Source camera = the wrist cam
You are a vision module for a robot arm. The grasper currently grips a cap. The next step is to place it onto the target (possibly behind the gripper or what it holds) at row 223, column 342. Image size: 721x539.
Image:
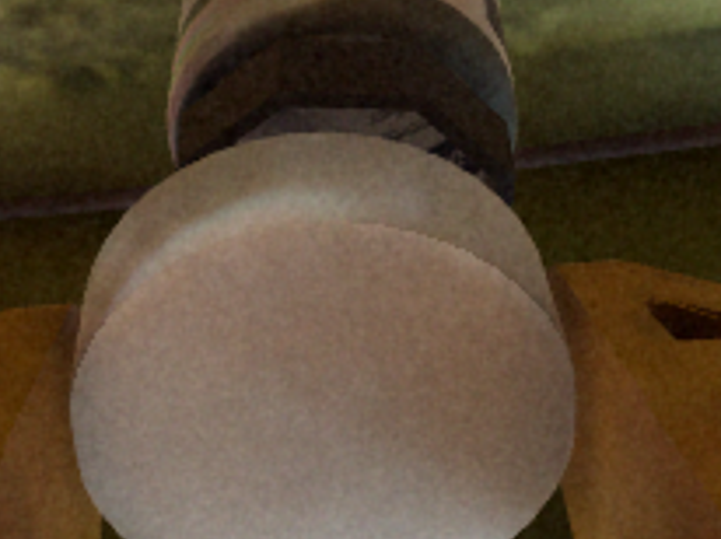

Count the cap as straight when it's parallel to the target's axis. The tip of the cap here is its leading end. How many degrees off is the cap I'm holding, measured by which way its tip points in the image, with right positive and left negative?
-3°

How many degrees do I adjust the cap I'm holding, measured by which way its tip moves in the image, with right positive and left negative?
3°

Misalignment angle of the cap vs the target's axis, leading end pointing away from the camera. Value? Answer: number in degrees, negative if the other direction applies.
8

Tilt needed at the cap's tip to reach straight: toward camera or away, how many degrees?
Toward, 8°

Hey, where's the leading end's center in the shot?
(316, 326)

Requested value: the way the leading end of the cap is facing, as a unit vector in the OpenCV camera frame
[-0.01, -0.46, 0.89]

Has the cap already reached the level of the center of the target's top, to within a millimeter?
No

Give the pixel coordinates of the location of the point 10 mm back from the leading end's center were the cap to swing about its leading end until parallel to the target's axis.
(315, 442)

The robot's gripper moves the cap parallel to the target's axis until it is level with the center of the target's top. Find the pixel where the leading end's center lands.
(316, 215)
